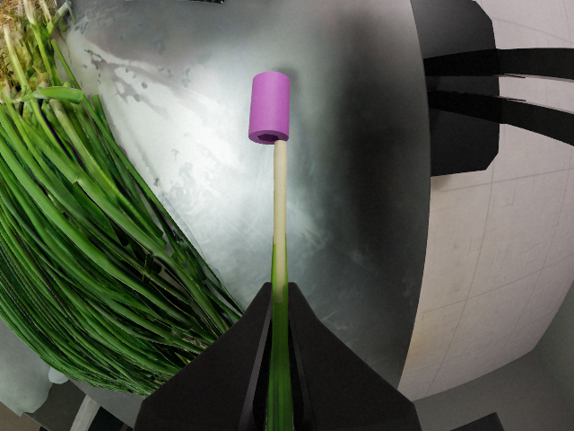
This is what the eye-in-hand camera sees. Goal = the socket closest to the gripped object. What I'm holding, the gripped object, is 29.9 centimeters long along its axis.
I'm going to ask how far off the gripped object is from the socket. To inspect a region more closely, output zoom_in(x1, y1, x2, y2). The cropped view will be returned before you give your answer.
zoom_in(210, 90, 340, 220)
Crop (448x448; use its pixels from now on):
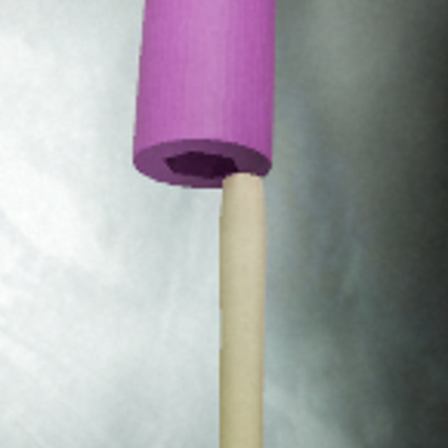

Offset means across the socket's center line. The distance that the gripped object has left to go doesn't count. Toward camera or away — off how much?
10 mm toward the camera.

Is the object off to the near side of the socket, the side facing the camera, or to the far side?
near

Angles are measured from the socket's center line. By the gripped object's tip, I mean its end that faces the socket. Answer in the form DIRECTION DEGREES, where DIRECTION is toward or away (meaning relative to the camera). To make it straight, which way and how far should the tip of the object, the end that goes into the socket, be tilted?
toward 8

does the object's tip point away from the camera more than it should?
yes

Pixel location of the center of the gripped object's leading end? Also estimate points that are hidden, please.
(243, 174)

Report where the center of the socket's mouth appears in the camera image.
(202, 165)

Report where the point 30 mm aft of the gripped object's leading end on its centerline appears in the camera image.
(242, 374)

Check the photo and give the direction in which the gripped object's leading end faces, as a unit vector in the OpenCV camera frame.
[0.00, -0.98, 0.22]

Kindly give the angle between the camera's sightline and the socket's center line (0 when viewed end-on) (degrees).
69 deg

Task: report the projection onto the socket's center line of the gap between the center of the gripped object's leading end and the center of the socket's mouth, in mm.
5 mm

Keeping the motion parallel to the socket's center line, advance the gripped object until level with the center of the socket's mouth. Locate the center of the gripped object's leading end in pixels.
(244, 141)
